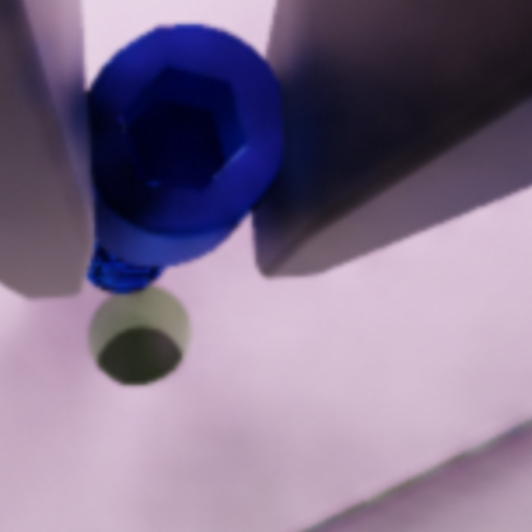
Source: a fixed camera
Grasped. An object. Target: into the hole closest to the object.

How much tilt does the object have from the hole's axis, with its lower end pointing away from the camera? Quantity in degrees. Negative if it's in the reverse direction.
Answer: 5.0
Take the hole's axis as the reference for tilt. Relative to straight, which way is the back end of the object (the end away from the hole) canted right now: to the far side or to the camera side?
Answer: Camera side
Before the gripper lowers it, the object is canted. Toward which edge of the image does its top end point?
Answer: Right
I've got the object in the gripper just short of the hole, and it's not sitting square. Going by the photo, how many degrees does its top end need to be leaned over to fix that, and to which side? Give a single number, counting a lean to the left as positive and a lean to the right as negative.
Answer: 9.1°
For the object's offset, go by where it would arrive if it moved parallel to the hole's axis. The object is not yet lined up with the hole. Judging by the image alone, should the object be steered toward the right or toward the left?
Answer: Toward the right
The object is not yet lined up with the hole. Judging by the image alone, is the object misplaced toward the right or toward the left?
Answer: Toward the left
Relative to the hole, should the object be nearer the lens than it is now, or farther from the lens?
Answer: Nearer
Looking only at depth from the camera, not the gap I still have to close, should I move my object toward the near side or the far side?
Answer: Toward the near side.
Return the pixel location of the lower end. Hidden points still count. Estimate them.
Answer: x=122, y=247
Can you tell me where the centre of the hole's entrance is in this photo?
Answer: x=139, y=335
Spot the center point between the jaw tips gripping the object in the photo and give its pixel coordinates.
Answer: x=180, y=205
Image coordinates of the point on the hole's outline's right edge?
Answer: x=190, y=330
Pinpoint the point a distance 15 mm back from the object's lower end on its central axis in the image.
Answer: x=152, y=192
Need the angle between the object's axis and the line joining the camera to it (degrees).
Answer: 16.4
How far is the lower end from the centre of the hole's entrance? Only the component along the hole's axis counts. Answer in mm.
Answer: Hard to tell when looking along the axis: roughly 0 to 10 mm. A side view would settle it.
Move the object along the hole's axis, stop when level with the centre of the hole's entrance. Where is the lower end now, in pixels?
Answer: x=123, y=262
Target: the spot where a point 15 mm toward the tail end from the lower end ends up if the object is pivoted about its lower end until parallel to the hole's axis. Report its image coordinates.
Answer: x=118, y=178
